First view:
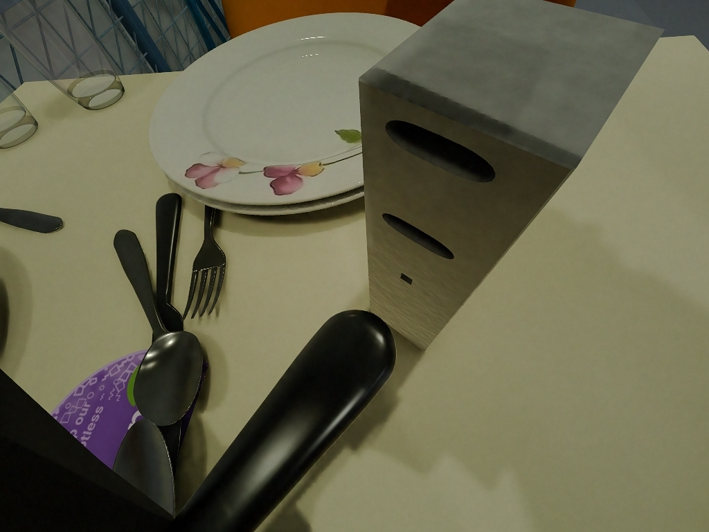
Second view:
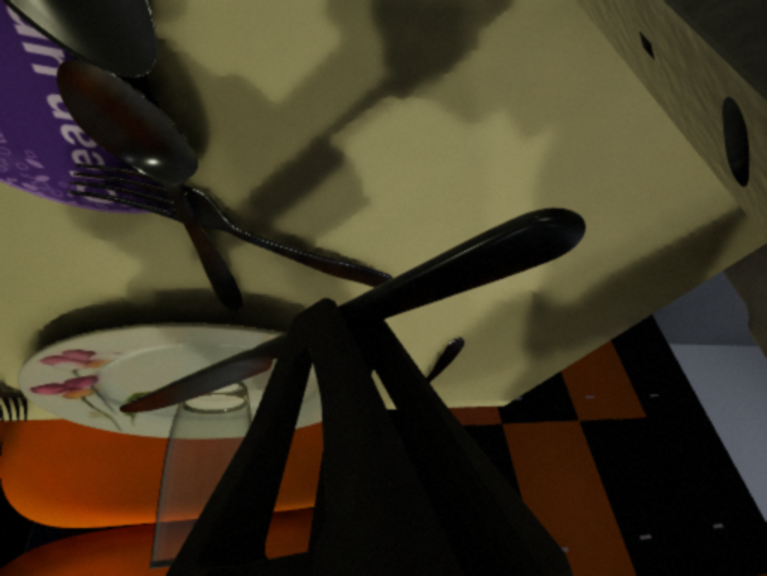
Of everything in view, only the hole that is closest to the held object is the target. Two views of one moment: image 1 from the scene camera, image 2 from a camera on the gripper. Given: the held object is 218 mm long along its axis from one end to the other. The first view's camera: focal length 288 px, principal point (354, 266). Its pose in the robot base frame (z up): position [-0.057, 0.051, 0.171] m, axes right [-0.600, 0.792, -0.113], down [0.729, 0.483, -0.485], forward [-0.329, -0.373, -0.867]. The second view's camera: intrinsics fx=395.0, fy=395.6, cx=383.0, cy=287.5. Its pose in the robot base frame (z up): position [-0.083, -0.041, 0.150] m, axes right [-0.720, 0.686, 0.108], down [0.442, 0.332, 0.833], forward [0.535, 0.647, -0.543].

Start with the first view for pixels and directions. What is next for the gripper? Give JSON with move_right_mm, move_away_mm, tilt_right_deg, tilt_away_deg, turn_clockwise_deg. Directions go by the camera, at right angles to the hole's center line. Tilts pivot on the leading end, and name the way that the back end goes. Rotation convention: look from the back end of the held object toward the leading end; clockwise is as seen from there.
{"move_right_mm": -6.1, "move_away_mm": -2.9, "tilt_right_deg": 0, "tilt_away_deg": -5, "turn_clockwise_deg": 0}
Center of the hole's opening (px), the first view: (416, 235)
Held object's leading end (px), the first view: (379, 317)
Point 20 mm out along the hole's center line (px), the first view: (372, 288)
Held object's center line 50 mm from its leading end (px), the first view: (240, 496)
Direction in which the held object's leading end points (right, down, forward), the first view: [0.63, -0.74, 0.23]
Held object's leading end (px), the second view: (583, 219)
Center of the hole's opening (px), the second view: (736, 146)
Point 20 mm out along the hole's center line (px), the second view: (606, 213)
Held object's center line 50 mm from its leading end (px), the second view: (393, 301)
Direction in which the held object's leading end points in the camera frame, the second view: [0.76, -0.35, -0.54]
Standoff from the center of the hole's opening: 24.0 mm
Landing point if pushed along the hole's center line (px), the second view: (722, 147)
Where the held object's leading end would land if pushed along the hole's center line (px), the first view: (430, 252)
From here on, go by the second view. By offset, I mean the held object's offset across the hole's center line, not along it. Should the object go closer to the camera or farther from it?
Closer
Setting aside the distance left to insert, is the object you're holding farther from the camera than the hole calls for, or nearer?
Farther
